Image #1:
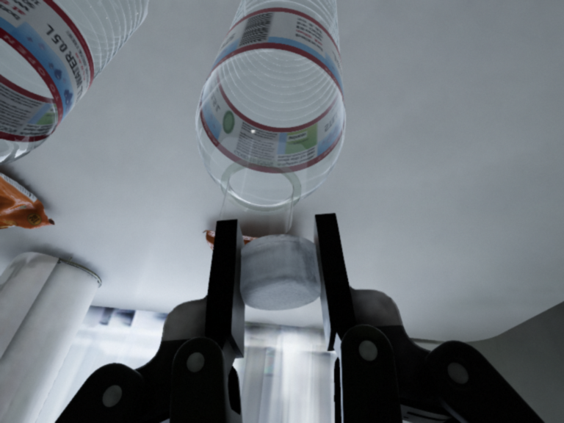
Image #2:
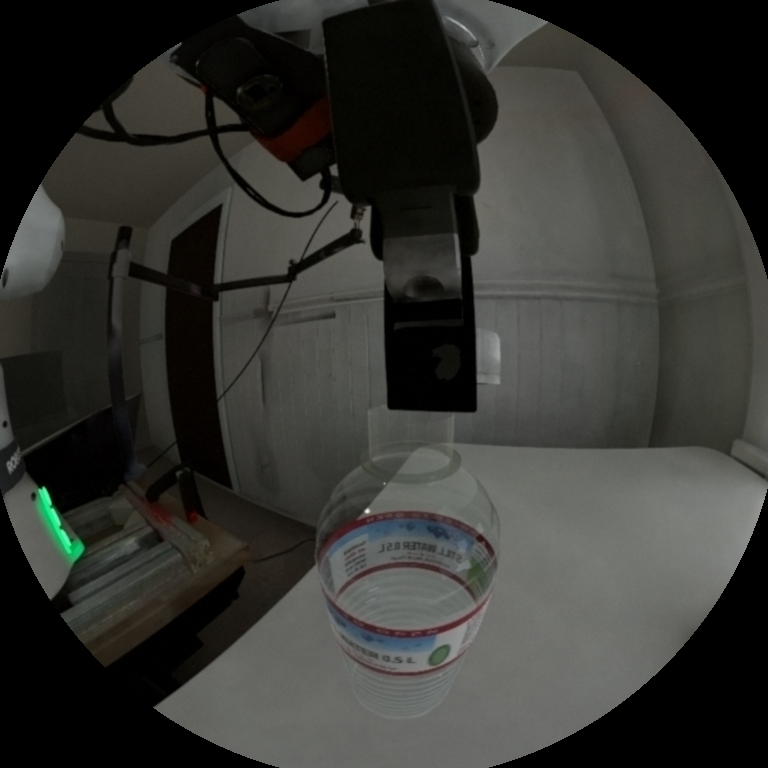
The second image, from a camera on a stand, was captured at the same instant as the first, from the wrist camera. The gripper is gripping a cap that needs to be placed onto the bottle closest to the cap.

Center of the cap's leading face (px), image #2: (452, 383)
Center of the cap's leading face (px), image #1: (278, 257)
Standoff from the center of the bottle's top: 21 mm
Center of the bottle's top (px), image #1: (260, 190)
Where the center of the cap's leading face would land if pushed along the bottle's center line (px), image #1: (282, 210)
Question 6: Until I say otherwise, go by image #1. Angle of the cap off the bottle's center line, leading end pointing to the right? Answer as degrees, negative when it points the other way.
-8
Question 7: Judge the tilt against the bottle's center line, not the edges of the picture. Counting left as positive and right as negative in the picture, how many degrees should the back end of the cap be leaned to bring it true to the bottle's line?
8°
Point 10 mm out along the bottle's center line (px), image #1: (257, 212)
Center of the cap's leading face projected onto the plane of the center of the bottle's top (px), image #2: (450, 448)
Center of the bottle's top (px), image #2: (410, 455)
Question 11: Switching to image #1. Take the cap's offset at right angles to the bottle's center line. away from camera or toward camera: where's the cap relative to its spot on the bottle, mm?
away from camera, 10 mm
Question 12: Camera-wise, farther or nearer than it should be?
Farther
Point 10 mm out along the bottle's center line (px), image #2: (411, 423)
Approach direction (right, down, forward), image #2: [0.02, 0.99, 0.13]
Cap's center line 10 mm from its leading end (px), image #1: (280, 283)
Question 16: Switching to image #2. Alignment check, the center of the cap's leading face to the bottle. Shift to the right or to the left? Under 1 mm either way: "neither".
Left
